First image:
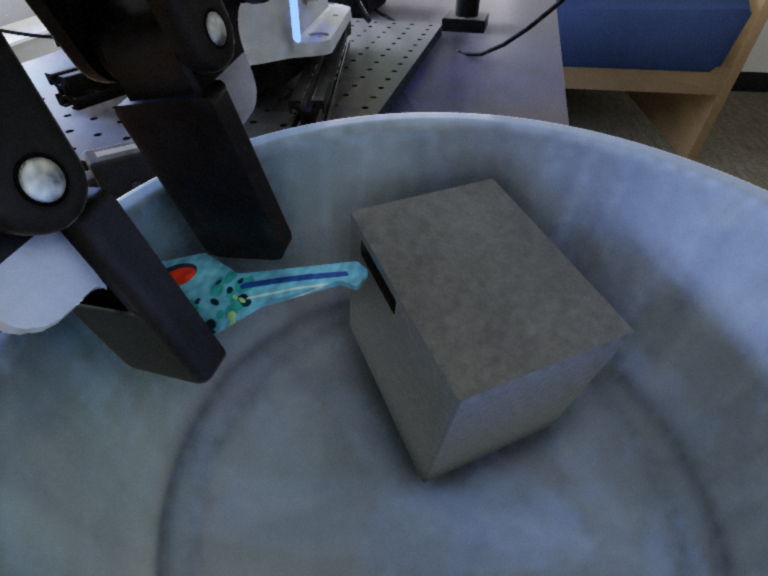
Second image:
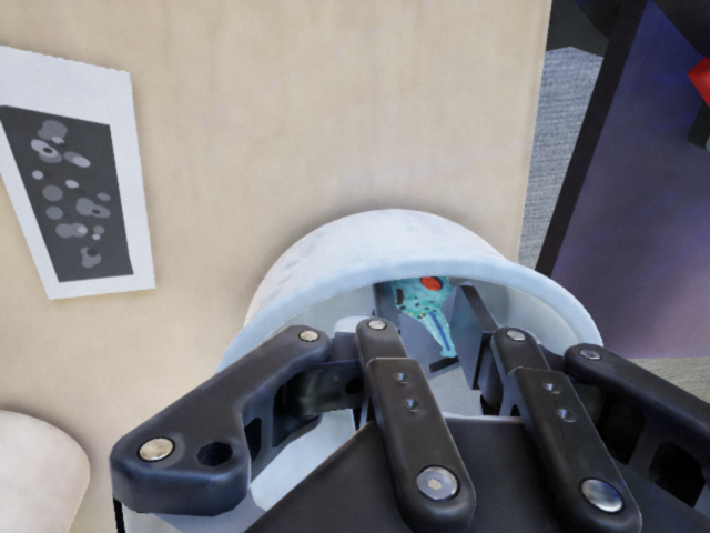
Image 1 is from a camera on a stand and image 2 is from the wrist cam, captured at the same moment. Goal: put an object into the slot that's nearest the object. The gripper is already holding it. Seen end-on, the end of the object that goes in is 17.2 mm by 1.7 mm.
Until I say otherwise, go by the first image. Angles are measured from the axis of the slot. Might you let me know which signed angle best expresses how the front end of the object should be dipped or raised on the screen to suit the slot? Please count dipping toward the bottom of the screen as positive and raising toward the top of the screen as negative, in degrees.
-6°
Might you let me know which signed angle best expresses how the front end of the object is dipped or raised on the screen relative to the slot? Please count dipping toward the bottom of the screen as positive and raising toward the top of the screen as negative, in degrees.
+6°
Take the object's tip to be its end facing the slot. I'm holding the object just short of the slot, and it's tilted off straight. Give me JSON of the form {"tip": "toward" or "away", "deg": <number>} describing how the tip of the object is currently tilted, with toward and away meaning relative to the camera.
{"tip": "toward", "deg": 3}
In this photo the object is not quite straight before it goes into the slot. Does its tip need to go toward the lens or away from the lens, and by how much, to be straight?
Away from the lens, 3°
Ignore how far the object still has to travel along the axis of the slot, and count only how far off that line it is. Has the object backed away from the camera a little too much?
Yes
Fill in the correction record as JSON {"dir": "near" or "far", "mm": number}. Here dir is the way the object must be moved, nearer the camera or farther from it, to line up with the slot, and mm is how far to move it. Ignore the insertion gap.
{"dir": "near", "mm": 2}
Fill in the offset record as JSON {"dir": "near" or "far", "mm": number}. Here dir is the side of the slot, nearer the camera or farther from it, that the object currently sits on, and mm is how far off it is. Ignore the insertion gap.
{"dir": "far", "mm": 2}
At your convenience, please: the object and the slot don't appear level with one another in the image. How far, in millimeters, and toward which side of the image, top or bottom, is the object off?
Toward the top, 2 mm
